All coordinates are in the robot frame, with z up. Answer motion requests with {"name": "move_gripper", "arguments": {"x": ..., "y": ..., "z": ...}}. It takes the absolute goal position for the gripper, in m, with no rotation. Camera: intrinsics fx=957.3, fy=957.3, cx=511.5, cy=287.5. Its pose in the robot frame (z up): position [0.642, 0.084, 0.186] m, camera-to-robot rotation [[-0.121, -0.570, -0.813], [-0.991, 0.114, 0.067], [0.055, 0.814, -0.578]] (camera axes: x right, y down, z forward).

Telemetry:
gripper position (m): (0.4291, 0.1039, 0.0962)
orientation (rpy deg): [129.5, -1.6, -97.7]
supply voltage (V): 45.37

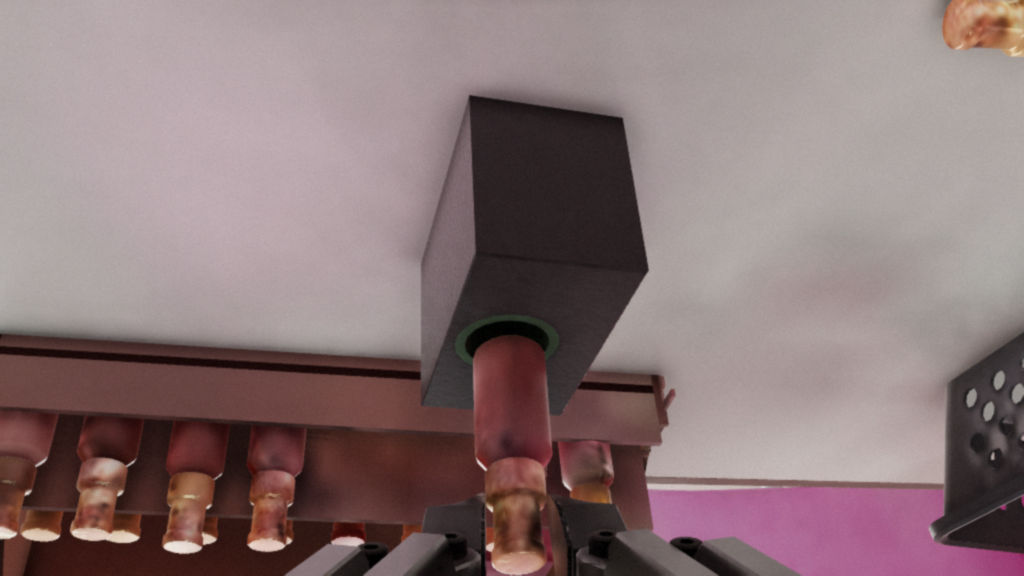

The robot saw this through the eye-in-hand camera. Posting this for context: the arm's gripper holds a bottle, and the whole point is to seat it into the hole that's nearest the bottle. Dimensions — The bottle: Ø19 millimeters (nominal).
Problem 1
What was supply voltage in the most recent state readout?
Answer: 45.37 V
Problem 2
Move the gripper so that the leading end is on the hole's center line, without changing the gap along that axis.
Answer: {"name": "move_gripper", "arguments": {"x": 0.4308, "y": 0.1041, "z": 0.0962}}
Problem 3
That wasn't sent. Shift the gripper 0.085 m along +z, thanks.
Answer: {"name": "move_gripper", "arguments": {"x": 0.4291, "y": 0.1039, "z": 0.1812}}
